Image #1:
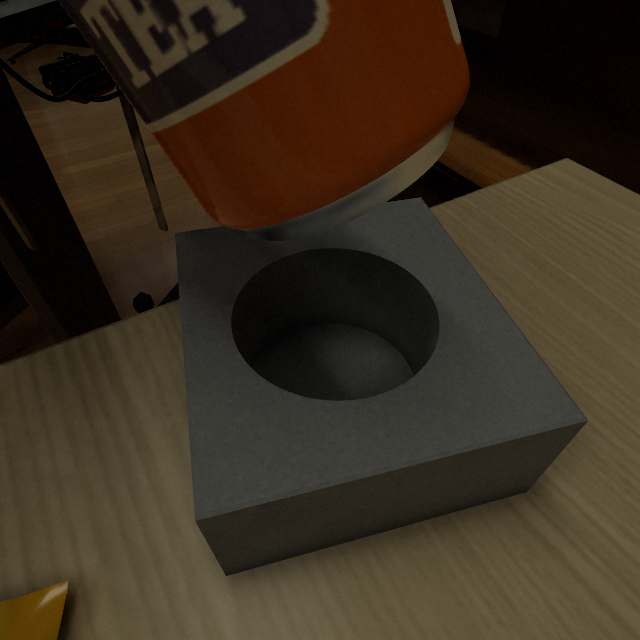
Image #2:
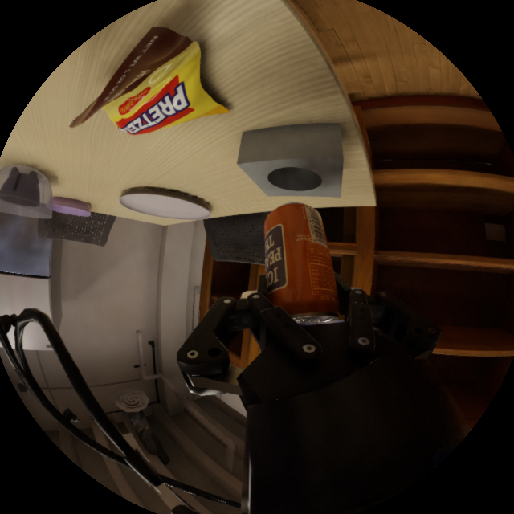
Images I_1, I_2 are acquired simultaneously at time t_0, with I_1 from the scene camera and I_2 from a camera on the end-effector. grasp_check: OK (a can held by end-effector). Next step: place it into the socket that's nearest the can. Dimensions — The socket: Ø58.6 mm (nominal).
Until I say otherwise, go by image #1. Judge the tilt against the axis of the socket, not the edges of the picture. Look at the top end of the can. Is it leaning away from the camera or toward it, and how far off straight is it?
Away from the camera, 8 degrees
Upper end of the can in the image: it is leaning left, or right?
left
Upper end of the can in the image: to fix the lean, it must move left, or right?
right
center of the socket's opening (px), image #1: (335, 312)
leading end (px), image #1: (345, 176)
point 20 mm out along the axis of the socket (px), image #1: (337, 257)
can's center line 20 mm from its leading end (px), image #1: (301, 84)
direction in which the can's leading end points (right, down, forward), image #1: [0.45, 0.71, 0.54]
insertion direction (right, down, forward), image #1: [-0.01, 0.68, 0.73]
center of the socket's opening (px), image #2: (294, 180)
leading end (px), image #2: (292, 218)
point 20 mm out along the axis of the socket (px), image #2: (293, 197)
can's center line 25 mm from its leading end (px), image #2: (295, 238)
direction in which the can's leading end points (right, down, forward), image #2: [0.00, -0.87, 0.50]
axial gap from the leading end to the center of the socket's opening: 42.5 mm
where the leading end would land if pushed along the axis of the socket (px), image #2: (294, 180)
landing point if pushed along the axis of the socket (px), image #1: (338, 312)
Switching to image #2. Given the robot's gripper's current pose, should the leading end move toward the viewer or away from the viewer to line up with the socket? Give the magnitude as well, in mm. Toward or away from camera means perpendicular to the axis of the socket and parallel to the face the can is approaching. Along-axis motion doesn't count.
0.9 mm toward
